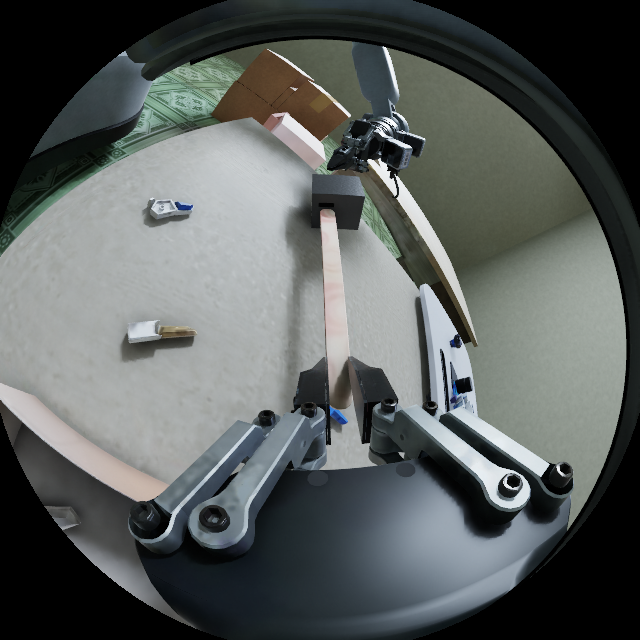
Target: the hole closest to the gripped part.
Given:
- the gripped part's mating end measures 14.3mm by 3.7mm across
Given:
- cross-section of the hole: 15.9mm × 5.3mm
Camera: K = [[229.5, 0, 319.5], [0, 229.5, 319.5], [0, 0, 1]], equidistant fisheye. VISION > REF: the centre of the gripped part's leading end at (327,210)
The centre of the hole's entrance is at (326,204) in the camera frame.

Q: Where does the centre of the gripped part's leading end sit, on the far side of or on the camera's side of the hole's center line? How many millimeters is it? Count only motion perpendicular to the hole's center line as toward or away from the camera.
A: Far side, 1.7 mm
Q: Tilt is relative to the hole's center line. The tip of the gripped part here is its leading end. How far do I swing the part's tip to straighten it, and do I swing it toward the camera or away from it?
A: 2°, toward the camera
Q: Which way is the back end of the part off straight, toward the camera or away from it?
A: Toward the camera, by 2°.
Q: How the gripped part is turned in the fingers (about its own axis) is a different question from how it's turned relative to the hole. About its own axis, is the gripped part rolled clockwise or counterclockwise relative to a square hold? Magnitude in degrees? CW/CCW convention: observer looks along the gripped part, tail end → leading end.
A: Clockwise, 7 degrees
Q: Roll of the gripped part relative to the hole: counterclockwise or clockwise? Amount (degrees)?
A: Clockwise, 3 degrees
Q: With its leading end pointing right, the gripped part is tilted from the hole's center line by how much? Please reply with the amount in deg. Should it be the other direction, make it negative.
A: -1
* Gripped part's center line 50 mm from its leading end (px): (329,242)
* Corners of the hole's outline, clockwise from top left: (318,202), (334,203), (333,207), (318,206)
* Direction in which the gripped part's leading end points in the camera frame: [-0.02, -0.87, 0.49]
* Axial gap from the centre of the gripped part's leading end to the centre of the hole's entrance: 7.2 mm
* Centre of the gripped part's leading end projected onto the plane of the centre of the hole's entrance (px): (326,206)
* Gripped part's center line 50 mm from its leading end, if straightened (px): (329,243)
